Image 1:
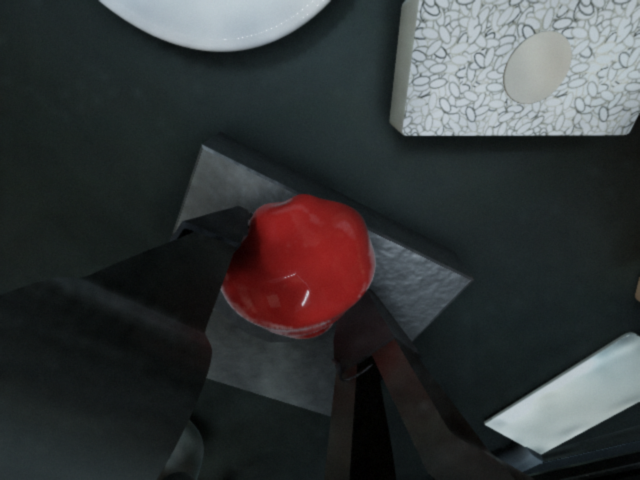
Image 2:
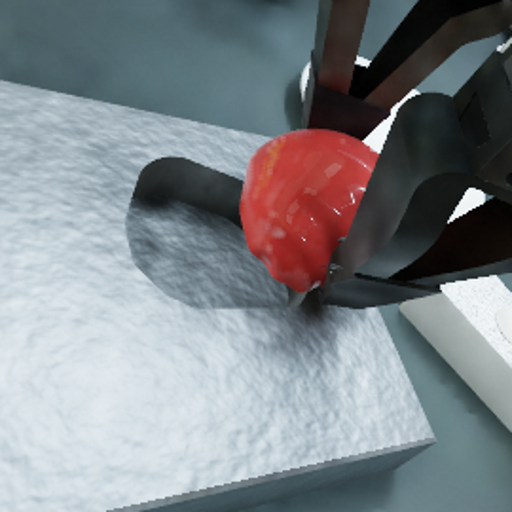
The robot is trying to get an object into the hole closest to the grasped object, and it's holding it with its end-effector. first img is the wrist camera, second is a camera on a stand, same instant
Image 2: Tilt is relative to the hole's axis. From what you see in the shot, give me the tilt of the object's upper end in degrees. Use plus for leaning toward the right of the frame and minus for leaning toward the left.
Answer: 6°
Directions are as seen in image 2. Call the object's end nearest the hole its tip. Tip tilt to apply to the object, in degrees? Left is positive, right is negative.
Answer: -6°
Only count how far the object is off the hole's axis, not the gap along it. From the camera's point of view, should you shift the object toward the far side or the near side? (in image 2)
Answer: The near side
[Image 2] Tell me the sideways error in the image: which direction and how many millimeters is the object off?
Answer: Right, 17.9 mm
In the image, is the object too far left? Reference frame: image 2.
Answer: No
